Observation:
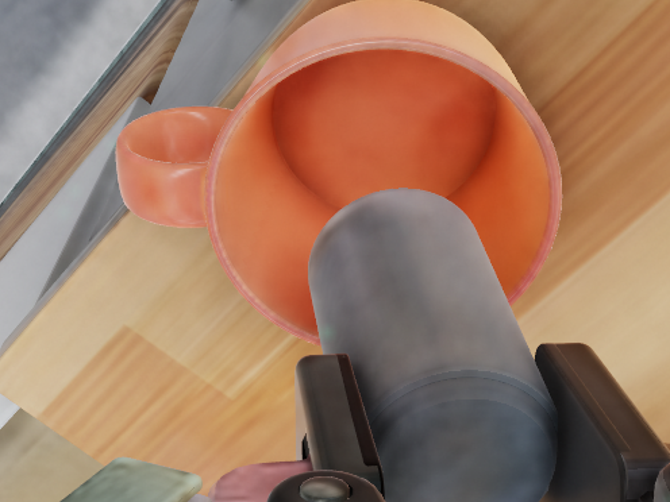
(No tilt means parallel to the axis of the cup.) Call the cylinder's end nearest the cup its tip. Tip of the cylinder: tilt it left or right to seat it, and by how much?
Right by 9°

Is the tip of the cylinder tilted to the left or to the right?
The tip is tilted to the left.

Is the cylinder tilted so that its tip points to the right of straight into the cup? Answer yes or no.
no

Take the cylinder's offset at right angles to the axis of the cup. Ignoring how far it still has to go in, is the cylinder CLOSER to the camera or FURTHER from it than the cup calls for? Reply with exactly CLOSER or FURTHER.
FURTHER

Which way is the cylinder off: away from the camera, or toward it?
away

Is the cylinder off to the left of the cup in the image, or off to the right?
It's off to the right.
